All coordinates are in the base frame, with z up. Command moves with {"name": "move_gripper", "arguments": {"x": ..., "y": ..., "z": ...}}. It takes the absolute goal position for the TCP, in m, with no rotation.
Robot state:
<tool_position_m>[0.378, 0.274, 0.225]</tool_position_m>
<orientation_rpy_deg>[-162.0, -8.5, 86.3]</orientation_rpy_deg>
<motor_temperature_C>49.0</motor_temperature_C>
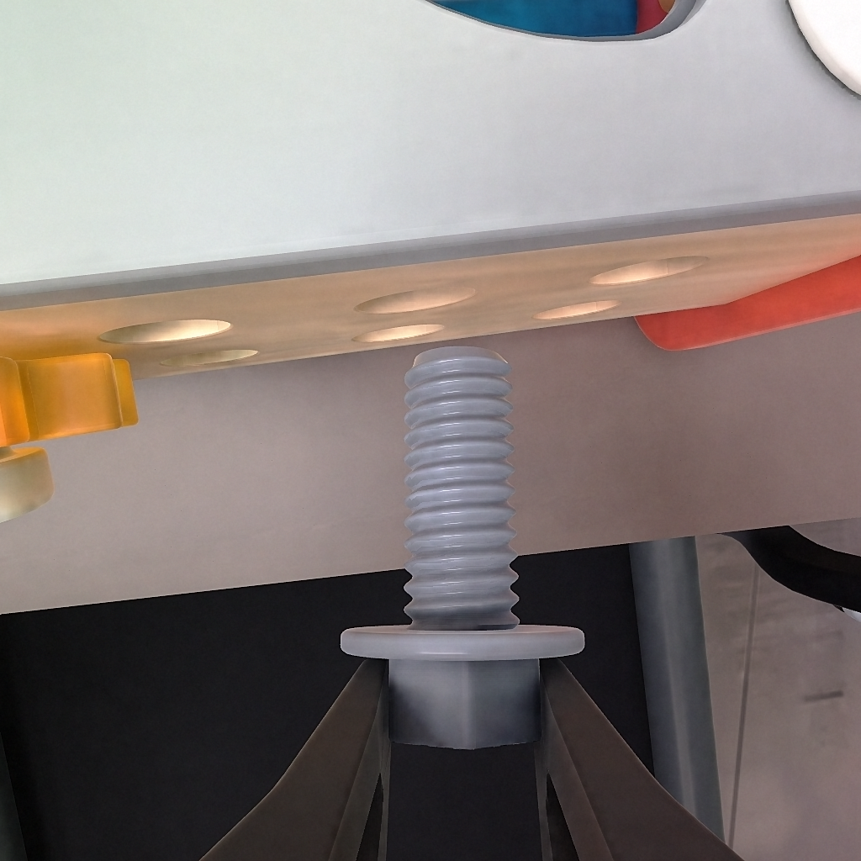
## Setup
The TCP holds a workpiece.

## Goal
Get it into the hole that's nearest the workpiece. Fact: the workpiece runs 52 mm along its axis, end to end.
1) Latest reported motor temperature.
49.0 C
